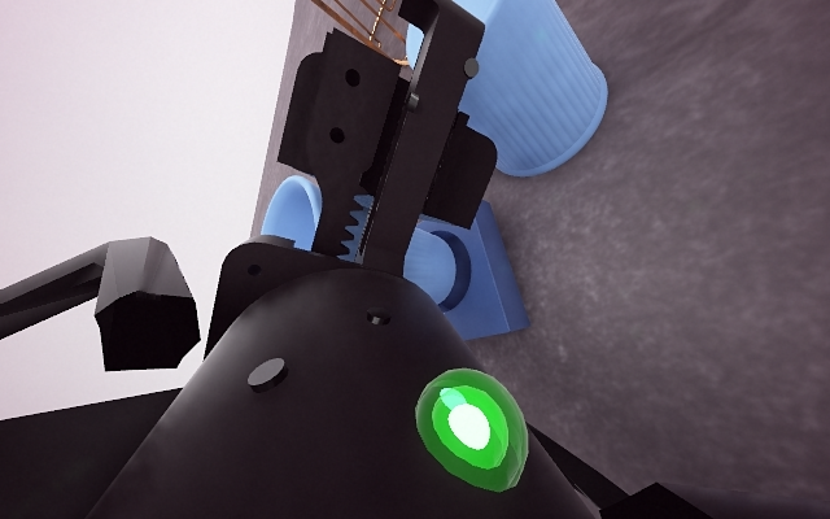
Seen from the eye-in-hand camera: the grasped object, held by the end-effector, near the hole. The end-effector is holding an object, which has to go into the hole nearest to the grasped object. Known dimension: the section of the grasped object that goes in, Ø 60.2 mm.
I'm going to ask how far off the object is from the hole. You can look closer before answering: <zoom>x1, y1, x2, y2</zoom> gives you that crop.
<zoom>380, 150, 560, 330</zoom>
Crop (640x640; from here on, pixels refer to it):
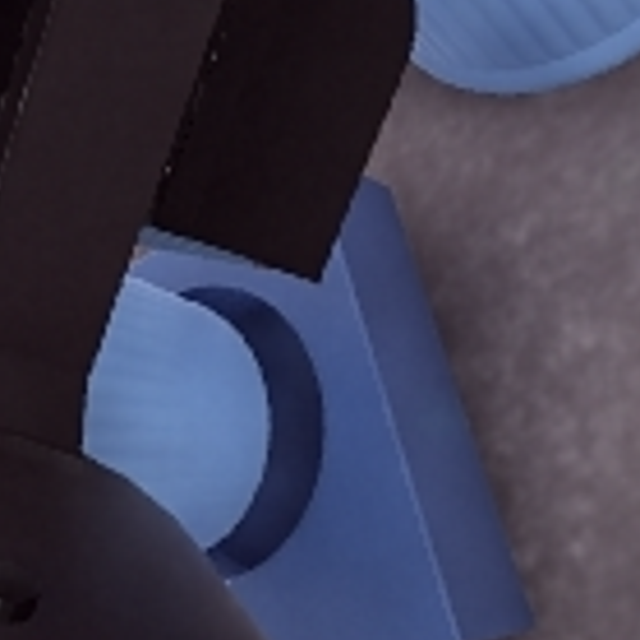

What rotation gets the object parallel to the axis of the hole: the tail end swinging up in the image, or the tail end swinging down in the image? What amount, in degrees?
Up, 0.3°

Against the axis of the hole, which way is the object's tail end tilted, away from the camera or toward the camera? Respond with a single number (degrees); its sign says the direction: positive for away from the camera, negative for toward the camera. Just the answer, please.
-0.5

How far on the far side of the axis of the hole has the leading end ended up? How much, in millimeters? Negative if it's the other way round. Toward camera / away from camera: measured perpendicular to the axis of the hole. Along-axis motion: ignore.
5

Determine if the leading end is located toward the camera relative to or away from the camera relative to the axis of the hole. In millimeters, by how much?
Away, 5 mm

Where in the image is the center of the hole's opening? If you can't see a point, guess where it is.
(197, 431)

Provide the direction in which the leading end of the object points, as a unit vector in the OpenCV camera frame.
[0.70, 0.08, 0.71]

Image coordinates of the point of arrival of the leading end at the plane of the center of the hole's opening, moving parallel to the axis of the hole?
(180, 430)
